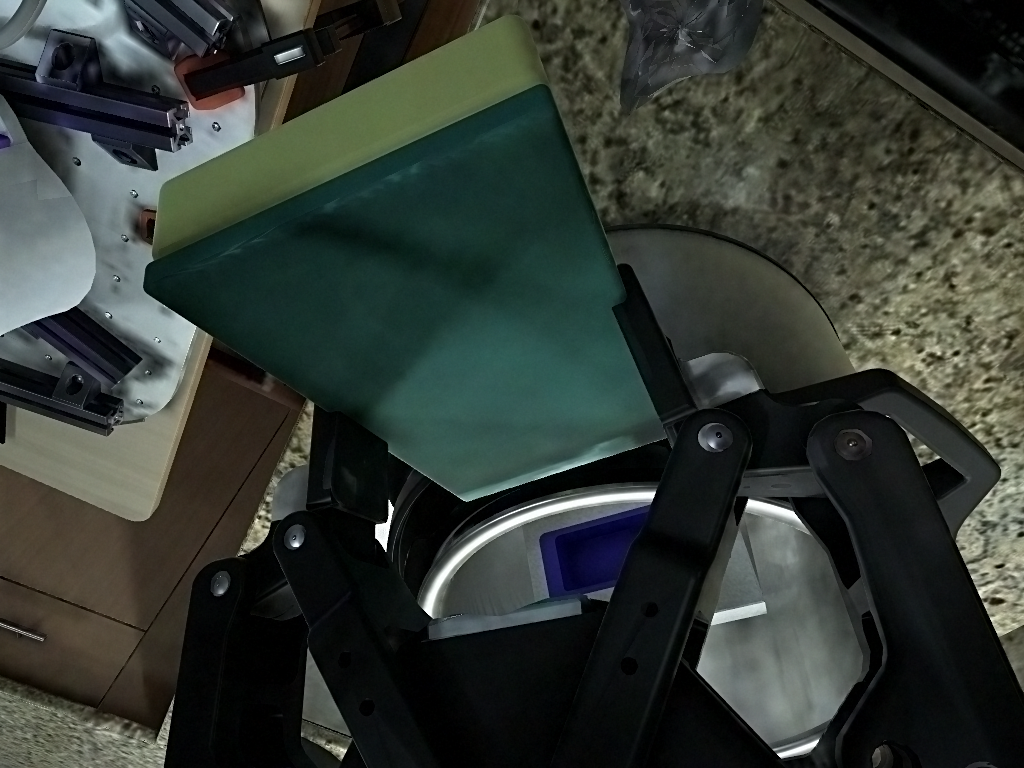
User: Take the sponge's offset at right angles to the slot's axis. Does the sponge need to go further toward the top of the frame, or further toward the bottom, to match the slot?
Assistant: Further toward the bottom

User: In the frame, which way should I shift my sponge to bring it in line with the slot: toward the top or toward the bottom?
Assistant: bottom

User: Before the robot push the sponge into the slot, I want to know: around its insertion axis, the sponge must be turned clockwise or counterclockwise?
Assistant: Clockwise

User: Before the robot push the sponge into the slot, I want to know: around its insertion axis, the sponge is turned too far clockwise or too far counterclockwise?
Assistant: Too far counterclockwise

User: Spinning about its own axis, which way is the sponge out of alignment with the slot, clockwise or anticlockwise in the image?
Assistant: It's out anticlockwise.

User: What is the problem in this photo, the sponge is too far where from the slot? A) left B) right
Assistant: B

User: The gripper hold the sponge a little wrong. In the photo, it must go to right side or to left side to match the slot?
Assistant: Left side
